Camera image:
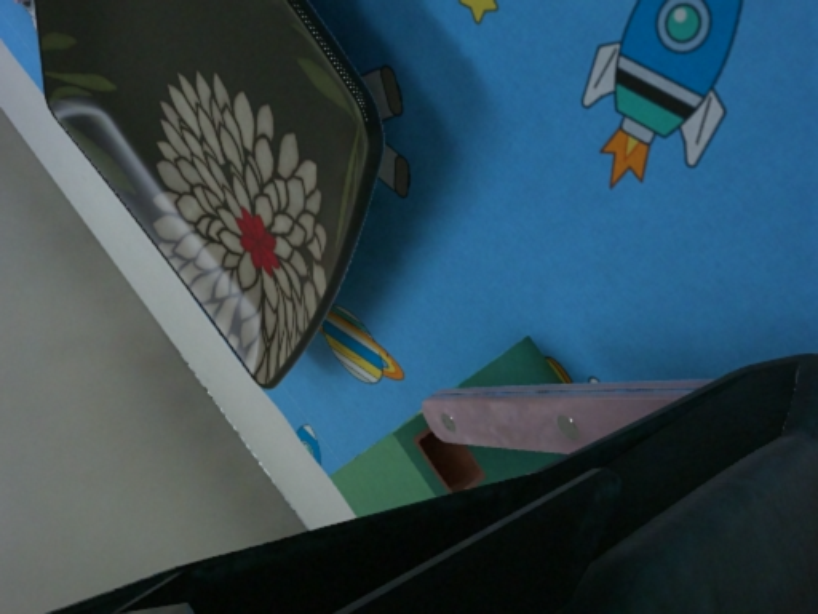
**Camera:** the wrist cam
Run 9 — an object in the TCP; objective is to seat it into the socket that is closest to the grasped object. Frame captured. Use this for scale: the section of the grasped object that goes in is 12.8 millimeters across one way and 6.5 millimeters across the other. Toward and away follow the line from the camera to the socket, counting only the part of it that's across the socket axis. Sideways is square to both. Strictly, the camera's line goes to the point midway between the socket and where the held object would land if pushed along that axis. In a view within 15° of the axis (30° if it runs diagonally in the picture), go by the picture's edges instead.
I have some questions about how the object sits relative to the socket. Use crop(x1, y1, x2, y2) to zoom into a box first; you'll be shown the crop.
crop(320, 270, 560, 510)
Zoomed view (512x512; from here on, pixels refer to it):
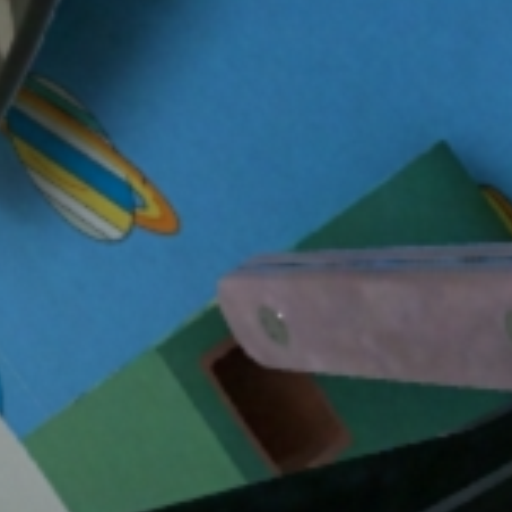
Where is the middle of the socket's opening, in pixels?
x=276, y=400
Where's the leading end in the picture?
x=244, y=310
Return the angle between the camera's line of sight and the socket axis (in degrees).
29
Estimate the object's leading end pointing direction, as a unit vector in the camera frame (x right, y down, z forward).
[-0.45, 0.12, 0.89]
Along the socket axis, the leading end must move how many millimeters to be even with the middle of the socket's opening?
9 mm
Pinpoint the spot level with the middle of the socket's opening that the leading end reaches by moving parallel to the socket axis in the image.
x=216, y=329
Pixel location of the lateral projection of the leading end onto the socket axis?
x=308, y=384
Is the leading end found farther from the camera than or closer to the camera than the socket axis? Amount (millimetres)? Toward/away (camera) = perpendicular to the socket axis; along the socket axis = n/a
3 mm closer
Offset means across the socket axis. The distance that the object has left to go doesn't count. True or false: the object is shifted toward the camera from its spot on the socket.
True
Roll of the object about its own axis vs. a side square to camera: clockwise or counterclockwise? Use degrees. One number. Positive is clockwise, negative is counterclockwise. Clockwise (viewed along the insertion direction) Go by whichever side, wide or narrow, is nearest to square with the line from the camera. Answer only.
-32
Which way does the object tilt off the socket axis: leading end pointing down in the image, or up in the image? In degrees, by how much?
16° up
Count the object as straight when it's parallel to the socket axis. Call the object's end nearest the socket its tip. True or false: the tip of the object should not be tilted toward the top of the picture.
True
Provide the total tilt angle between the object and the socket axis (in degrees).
16
